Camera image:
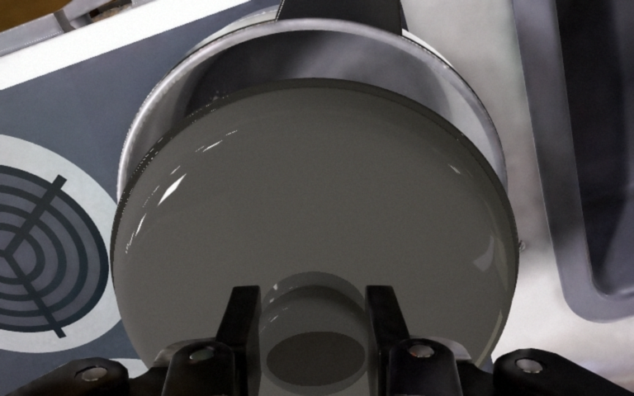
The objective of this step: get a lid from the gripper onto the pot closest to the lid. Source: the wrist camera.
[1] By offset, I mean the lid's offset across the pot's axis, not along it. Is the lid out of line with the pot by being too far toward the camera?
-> No
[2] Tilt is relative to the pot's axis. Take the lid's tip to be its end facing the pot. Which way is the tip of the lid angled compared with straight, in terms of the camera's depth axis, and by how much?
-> Away from the camera, 3°
